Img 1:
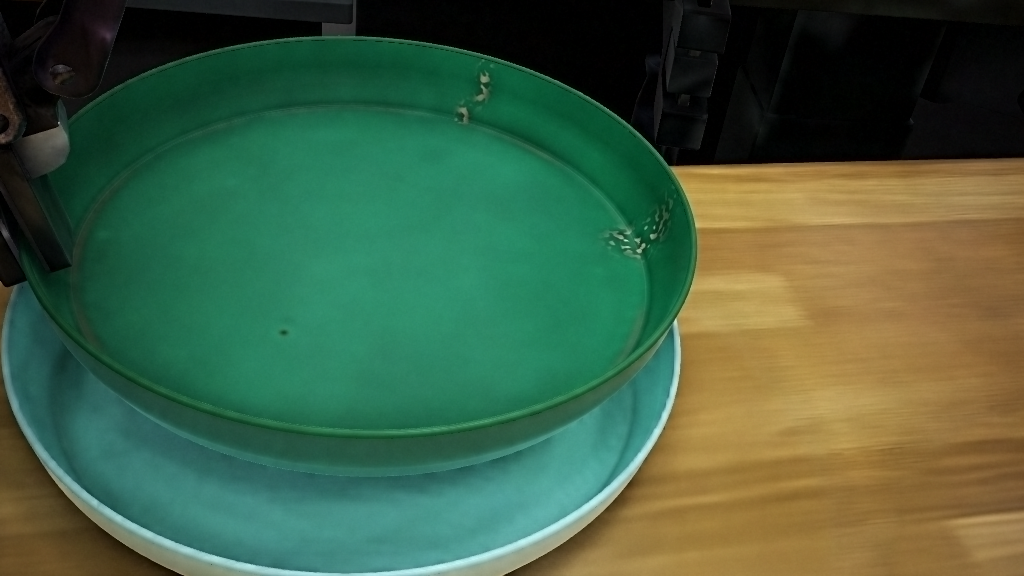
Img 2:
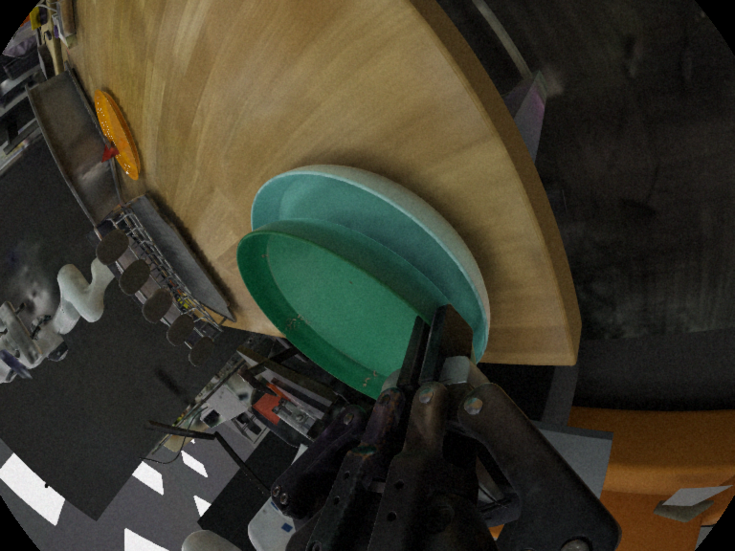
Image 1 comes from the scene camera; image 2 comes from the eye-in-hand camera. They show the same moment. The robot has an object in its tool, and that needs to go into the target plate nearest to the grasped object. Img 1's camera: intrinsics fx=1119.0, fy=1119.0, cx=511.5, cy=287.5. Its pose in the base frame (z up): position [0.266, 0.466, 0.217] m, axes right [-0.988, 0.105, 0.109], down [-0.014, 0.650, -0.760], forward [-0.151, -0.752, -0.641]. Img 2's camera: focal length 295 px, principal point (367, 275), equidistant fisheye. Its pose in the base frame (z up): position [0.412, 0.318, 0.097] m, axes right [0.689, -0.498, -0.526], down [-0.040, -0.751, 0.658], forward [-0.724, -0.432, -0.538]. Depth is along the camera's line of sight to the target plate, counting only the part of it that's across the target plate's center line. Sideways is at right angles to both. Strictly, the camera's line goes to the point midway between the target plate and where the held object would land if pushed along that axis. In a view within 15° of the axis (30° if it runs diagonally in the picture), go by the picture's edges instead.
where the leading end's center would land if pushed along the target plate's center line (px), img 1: (367, 263)
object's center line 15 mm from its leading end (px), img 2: (346, 334)
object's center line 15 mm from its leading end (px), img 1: (369, 216)
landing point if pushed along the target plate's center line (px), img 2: (360, 315)
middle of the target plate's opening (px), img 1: (356, 301)
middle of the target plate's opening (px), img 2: (350, 298)

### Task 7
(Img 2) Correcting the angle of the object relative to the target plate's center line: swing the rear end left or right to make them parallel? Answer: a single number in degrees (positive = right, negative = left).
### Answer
-1
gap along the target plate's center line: 2 mm
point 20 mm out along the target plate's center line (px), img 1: (357, 245)
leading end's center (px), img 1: (368, 258)
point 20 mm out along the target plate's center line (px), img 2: (333, 320)
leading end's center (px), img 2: (358, 317)

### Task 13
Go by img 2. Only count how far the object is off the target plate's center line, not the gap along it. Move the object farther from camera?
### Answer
No

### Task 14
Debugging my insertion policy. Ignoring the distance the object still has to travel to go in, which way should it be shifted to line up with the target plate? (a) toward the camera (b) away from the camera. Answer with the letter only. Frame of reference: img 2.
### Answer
a
